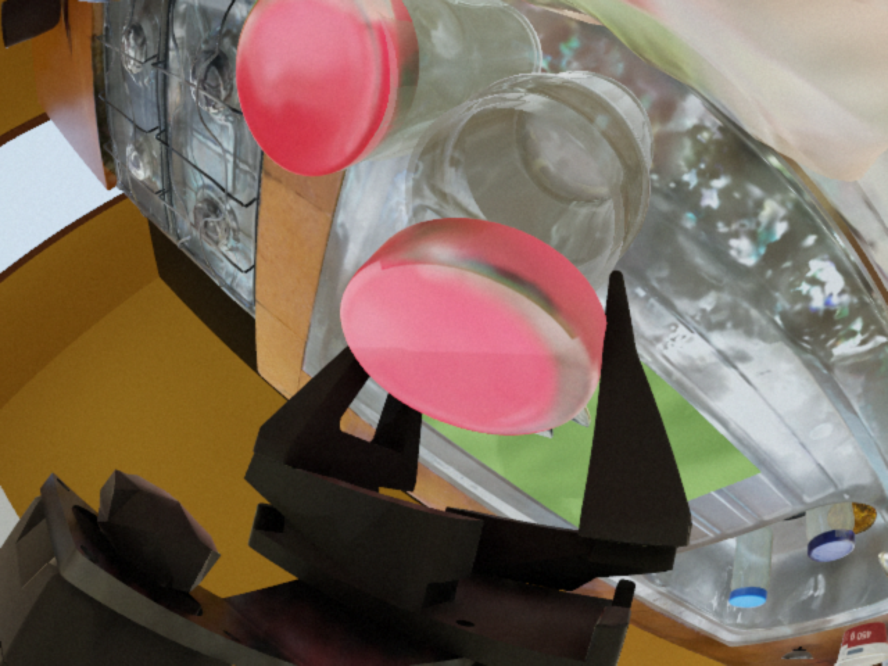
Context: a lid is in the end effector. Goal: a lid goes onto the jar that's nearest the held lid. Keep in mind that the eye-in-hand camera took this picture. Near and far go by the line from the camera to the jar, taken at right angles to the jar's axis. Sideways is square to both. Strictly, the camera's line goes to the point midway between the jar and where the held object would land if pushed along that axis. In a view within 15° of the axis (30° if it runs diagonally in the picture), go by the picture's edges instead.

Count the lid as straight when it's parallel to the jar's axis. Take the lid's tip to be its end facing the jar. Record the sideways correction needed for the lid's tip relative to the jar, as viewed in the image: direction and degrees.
Right, 8°
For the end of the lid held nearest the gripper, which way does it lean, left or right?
right
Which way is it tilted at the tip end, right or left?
left
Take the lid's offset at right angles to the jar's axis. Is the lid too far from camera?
Yes
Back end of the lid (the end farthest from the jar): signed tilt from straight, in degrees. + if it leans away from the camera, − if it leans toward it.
3°
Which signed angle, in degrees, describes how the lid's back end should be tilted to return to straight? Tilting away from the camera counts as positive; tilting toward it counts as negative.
-3°
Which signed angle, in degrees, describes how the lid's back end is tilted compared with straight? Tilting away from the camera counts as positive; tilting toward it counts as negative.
+3°
